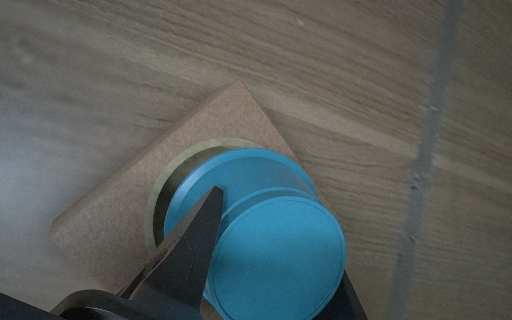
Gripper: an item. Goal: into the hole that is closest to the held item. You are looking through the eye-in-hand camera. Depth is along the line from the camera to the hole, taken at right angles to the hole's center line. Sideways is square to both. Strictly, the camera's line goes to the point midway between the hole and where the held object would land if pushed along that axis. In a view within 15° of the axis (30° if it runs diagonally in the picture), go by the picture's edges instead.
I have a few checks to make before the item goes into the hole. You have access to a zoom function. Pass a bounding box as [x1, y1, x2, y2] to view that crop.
[70, 10, 380, 320]
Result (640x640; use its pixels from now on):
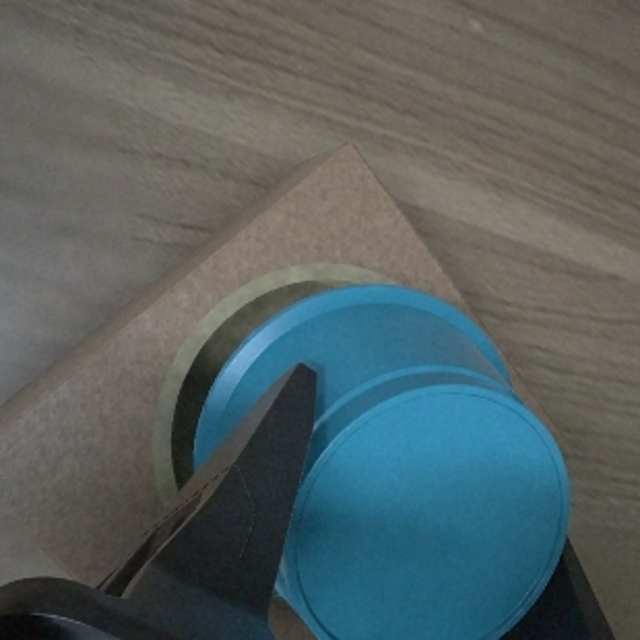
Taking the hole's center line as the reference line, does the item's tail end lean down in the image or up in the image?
down
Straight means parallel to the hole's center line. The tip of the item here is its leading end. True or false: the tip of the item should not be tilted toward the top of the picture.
True
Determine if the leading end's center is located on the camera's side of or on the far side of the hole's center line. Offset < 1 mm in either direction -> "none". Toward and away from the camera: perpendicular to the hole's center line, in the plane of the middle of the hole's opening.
camera's side
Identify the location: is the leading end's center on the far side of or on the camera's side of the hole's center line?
camera's side
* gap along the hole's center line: 26.3 mm
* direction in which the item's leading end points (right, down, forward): [-0.33, -0.19, 0.92]
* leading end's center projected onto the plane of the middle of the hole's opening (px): (322, 429)
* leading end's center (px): (363, 448)
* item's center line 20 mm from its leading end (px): (393, 482)
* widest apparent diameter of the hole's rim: 311 px
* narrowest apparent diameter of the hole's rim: 282 px
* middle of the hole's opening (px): (326, 432)
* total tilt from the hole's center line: 11°
